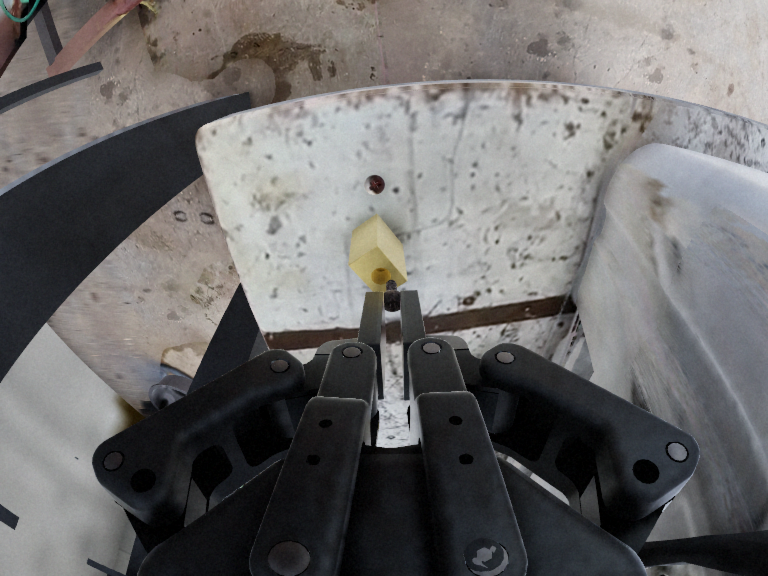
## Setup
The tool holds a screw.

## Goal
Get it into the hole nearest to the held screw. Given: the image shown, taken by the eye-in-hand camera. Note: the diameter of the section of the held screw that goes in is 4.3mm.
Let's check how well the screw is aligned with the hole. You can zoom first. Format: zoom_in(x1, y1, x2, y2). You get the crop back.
zoom_in(350, 240, 450, 340)
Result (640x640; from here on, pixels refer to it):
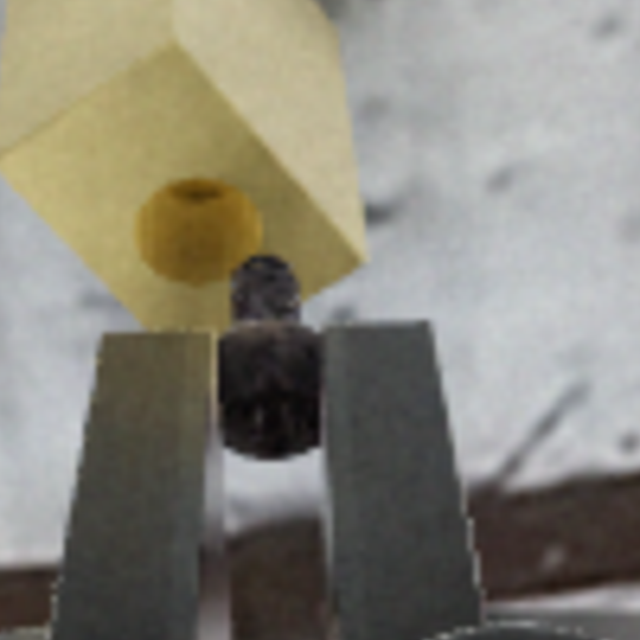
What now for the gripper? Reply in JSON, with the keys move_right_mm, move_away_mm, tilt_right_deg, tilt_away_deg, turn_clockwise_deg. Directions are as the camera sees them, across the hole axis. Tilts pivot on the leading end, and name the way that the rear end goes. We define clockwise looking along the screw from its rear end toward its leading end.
{"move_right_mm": -4.0, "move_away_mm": -1.5, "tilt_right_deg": 0, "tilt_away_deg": 3, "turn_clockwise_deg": 0}
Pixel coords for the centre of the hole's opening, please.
(197, 232)
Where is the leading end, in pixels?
(260, 261)
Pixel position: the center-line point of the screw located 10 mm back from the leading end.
(266, 346)
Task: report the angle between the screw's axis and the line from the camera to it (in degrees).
31
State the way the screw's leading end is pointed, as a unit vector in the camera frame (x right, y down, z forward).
[-0.02, -0.53, 0.85]
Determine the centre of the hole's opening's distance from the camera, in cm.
14.5 cm
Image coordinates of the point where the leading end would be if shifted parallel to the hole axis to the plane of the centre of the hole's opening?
(260, 249)
